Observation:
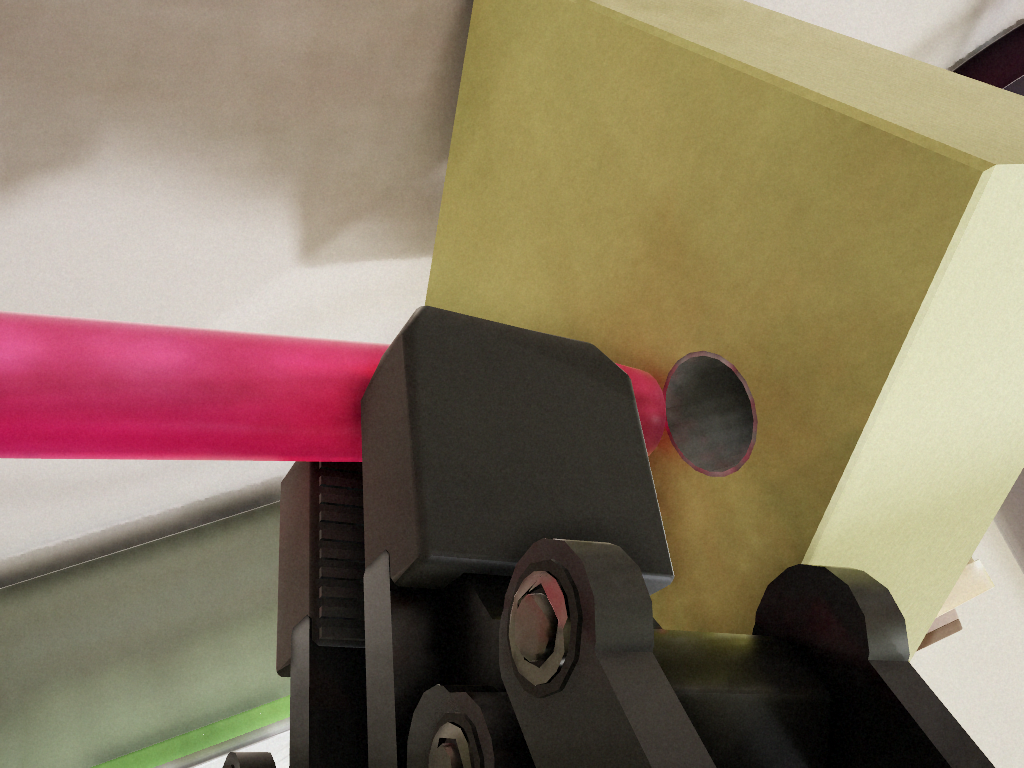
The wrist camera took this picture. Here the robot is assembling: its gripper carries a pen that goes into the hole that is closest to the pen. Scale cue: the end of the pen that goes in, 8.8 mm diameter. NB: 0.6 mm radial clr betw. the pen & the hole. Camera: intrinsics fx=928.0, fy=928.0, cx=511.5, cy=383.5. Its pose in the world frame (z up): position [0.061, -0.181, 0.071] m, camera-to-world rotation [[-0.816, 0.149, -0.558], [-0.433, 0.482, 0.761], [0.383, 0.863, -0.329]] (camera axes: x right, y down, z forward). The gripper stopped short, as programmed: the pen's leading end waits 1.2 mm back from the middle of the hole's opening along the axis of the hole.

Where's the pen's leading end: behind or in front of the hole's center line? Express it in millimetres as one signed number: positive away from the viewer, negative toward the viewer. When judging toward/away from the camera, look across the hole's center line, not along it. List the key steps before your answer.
Leading end at (645, 415), hole at (707, 414)
Gap along the axis ≈ 1.2 mm
Pushed straight in, it lands at (655, 413)
Its miss has a component of 49.8 px away from the viewer
Scale that way ≈ 7.96 px/mm
Offset = 49.8 / 7.96 = 6.3 mm
Final answer: 6.3

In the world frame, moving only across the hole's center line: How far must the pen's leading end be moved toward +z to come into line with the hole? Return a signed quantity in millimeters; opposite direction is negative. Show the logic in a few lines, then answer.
Move toward the bottom of the picture ≈ 1.1 mm, along [0.00, 0.32, 0.95]
Move away from the viewer ≈ -6.3 mm, along [0.00, 0.95, -0.32]
z: 1.1 × 0.95 + -6.3 × -0.32 = 3.1 mm
Final answer: 3.1

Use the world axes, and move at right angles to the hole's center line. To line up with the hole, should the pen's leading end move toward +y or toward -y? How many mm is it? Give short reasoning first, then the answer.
Move toward the bottom of the picture ≈ 1.1 mm, along [0.00, 0.32, 0.95]
Move away from the viewer ≈ -6.3 mm, along [0.00, 0.95, -0.32]
y: 1.1 × 0.32 + -6.3 × 0.95 = -5.6 mm
Final answer: -y, 5.6 mm

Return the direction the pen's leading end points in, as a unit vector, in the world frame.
[-0.98, 0.08, 0.19]

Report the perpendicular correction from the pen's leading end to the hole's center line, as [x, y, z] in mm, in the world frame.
[0.0, -5.6, 3.0]

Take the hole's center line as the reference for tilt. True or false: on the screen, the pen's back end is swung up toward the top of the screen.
True

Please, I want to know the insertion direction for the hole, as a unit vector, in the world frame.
[-1.00, 0.00, 0.00]

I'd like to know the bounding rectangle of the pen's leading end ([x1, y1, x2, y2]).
[616, 370, 677, 460]

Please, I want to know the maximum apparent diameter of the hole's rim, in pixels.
117 px

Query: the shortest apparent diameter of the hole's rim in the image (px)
84 px

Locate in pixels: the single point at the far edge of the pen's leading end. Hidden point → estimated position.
(616, 422)

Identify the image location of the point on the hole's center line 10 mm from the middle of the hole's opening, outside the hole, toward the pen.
(618, 435)

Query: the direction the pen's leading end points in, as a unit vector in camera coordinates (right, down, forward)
[0.84, 0.05, 0.54]

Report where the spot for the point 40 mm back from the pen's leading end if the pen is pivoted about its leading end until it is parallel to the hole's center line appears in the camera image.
(200, 517)

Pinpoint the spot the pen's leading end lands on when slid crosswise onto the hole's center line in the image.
(697, 416)
